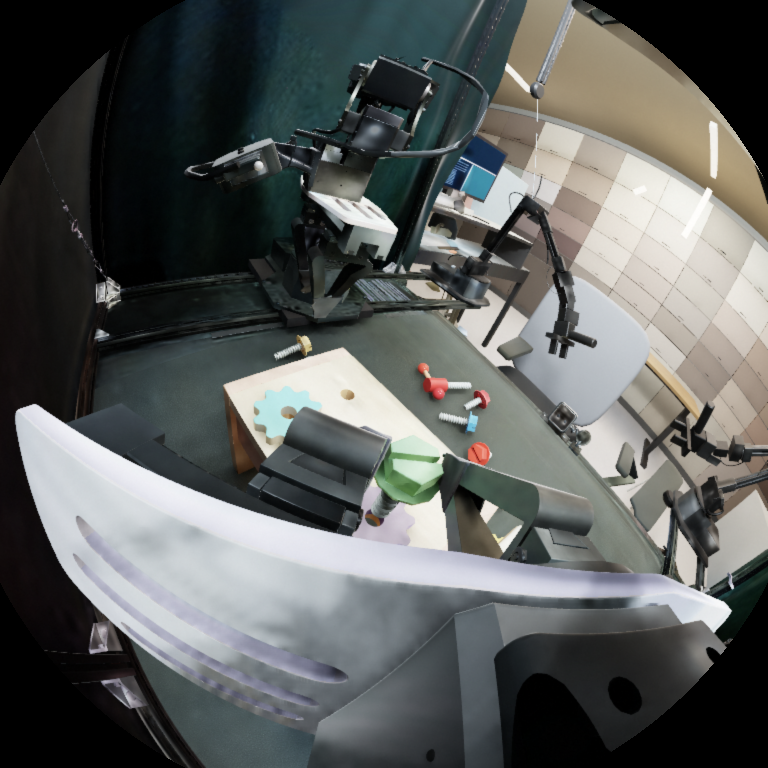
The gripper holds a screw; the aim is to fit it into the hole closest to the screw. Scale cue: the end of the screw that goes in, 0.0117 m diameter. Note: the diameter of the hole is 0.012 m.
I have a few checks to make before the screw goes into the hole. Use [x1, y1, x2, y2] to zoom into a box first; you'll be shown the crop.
[330, 450, 430, 550]
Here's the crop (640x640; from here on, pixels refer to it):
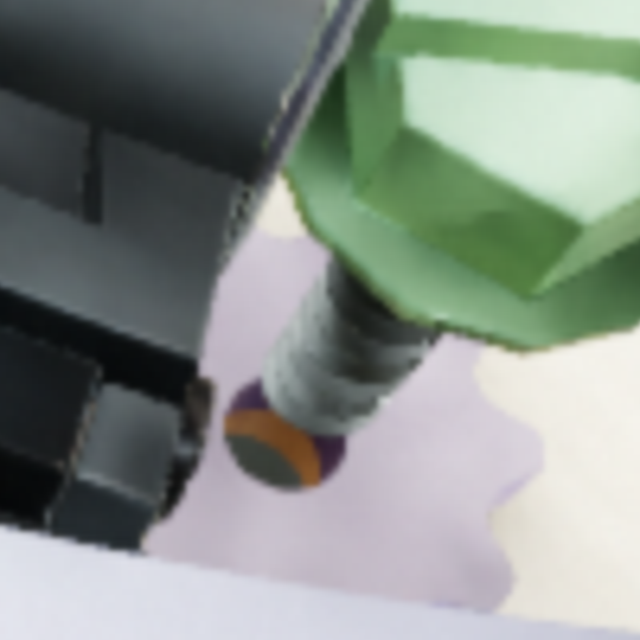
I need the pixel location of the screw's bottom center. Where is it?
(313, 385)
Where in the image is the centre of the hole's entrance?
(285, 432)
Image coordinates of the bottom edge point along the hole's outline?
(284, 490)
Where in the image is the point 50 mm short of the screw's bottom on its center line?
(510, 109)
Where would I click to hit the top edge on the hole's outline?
(286, 376)
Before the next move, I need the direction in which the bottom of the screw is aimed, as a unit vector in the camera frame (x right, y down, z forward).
[-0.30, 0.72, 0.62]
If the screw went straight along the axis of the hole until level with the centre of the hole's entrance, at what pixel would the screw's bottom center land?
(295, 408)
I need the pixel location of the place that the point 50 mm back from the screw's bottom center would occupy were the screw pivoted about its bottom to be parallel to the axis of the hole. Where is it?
(512, 118)
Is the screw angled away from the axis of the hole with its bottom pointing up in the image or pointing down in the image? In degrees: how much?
down, 1°
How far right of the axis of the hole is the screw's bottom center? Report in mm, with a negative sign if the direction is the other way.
0.9
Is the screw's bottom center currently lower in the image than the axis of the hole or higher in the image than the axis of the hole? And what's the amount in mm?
higher, 2.7 mm
